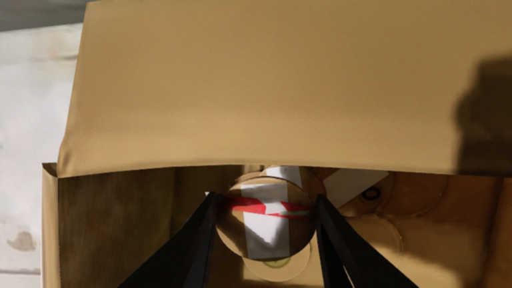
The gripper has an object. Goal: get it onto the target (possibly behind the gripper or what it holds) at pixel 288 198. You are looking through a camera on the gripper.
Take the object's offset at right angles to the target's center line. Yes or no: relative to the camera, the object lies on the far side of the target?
No
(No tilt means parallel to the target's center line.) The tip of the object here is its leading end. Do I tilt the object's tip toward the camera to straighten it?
No.
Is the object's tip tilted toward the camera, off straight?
Yes.
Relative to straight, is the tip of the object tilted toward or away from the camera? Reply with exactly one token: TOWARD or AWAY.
TOWARD
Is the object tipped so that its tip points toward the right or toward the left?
Its tip points toward the left.
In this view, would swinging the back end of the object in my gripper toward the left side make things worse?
No
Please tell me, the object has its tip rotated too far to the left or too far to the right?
Too far to the left.
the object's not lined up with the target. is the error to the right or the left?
to the left
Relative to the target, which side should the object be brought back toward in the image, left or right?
Right
